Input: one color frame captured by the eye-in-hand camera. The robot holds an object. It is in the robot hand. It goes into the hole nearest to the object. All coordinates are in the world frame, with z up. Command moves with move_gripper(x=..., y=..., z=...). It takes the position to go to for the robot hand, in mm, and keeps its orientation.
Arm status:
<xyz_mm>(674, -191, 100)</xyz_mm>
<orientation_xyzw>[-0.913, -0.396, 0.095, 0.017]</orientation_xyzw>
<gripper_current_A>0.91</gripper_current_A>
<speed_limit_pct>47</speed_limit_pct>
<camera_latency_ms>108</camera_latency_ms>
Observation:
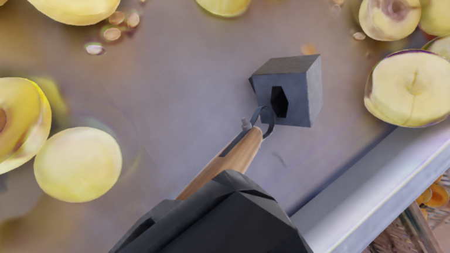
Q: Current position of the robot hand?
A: (674, -191, 100)
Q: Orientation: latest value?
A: [-0.913, -0.396, 0.095, 0.017]
